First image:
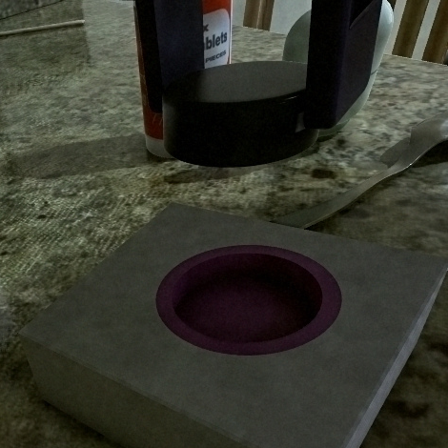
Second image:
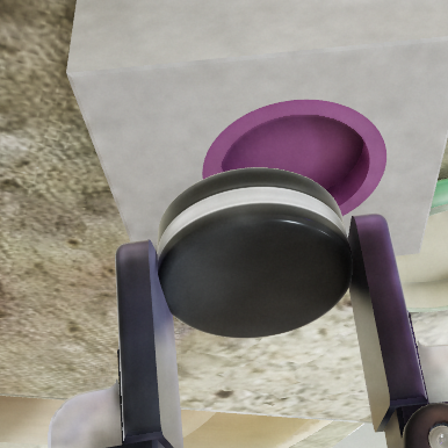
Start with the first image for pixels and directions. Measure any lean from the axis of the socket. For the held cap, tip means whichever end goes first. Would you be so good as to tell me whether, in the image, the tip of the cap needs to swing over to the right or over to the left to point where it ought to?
It needs to swing 2° over to the right.
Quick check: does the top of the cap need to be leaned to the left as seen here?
Yes.
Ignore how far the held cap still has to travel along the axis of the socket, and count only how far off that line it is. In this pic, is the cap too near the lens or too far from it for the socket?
Too far
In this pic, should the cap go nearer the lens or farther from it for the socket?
Nearer
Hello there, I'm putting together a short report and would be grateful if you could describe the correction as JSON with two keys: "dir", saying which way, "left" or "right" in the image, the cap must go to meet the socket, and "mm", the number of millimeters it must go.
{"dir": "right", "mm": 3.9}
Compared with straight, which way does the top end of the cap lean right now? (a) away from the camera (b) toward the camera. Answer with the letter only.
a
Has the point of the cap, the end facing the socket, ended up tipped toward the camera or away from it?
Toward the camera
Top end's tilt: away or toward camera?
away
